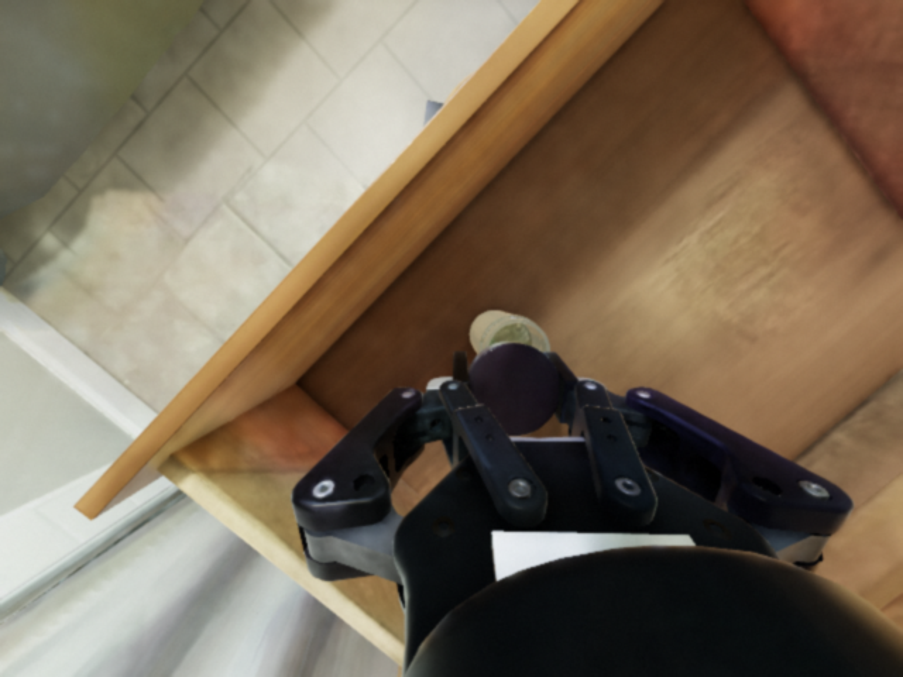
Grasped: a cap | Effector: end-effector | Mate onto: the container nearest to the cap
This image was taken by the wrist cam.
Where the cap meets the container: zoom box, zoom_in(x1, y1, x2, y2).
zoom_in(410, 280, 570, 440)
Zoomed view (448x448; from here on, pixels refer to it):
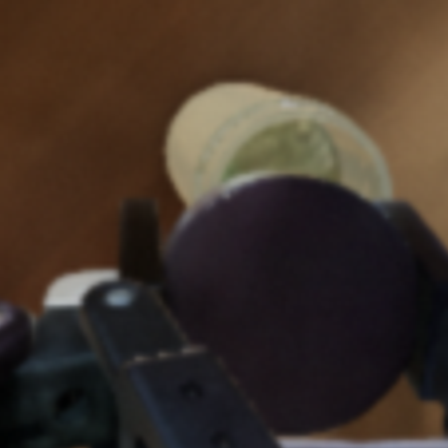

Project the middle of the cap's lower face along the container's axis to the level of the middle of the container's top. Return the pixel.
(252, 259)

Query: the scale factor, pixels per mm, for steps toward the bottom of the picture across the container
4.8

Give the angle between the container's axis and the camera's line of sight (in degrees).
17°

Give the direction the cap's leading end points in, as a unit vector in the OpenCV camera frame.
[0.01, -0.05, 1.00]

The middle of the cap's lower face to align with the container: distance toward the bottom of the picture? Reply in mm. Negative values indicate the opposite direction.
-12.0

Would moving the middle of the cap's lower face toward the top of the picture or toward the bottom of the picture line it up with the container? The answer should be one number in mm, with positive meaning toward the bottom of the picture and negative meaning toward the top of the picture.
-12.0

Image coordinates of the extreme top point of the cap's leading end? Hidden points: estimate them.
(277, 170)

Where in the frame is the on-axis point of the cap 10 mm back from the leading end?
(287, 305)

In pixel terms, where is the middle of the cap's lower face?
(276, 293)

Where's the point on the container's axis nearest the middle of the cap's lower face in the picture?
(332, 227)

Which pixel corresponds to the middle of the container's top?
(300, 202)

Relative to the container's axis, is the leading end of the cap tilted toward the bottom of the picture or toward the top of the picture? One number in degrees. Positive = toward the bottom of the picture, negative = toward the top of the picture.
5

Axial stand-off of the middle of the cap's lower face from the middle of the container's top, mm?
Unclear from this far: roughly 19 to 38 mm. A closer look would settle it.

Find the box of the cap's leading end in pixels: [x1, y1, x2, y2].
[153, 170, 400, 414]

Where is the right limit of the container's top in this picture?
(393, 202)

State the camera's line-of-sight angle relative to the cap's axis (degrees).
16°
